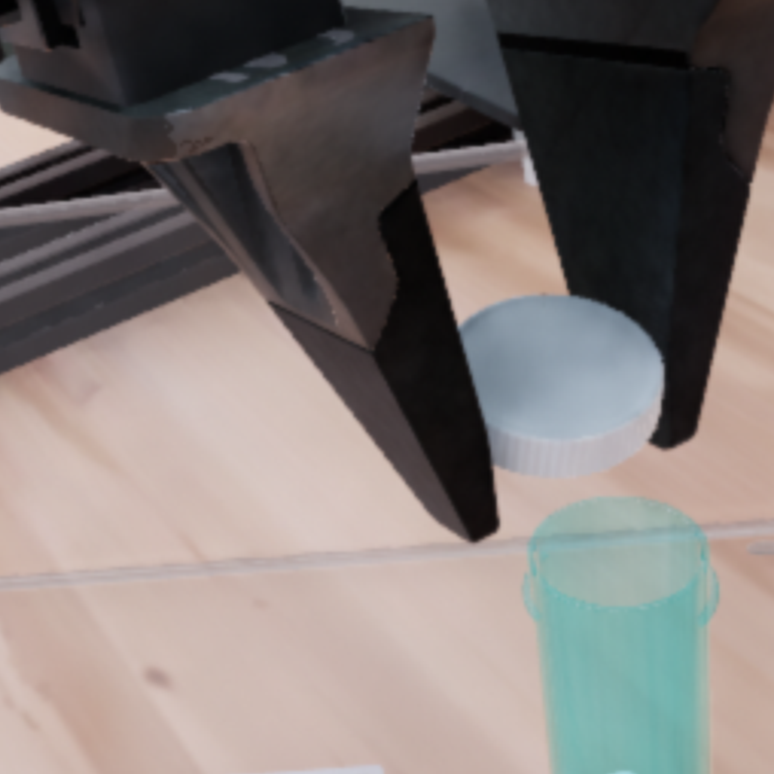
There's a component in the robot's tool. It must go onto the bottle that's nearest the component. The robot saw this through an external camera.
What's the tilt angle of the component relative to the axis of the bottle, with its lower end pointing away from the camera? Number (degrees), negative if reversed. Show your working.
If it were straight, the component would be seen about 54° from end-on
It's seen about 45° from end-on
Its top leans 54 - 45 = 9° closer to the camera, so its lower end points farther from the camera
=> 9
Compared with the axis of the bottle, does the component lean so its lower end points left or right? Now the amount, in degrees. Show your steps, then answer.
Lower end at (548, 401)
10 mm back along its center line: (552, 342)
If it were straight, that would be at (542, 334)
The difference has a component of 9.8 px right
At about 8.62 px/mm, that's 9.8 / 8.62 = 1.1 mm
Its top leans asin(1.1 / 10) = 6° that way, so its lower end points left
=> 6° left
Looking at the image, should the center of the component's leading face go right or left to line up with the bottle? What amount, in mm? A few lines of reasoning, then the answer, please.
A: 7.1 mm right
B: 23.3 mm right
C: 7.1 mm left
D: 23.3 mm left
Lower end at (548, 401), bottle at (616, 550)
Gap along the axis ≈ 23.5 mm
Pushed straight on, it lands at (559, 545)
Its miss has a component of 56.5 px left
Scale that way ≈ 7.94 px/mm
Offset = 56.5 / 7.94 = 7.1 mm
=> A
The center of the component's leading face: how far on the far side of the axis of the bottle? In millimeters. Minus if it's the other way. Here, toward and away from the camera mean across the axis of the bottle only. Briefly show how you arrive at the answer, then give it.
Lower end at (548, 401), bottle at (616, 550)
Gap along the axis ≈ 23.5 mm
Pushed straight on, it lands at (559, 545)
Its miss has a component of 7.1 px farther from the camera
Scale that way ≈ 5.04 px/mm
Offset = 7.1 / 5.04 = 1.4 mm
=> 1.4
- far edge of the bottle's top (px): (611, 494)
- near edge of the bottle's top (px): (622, 611)
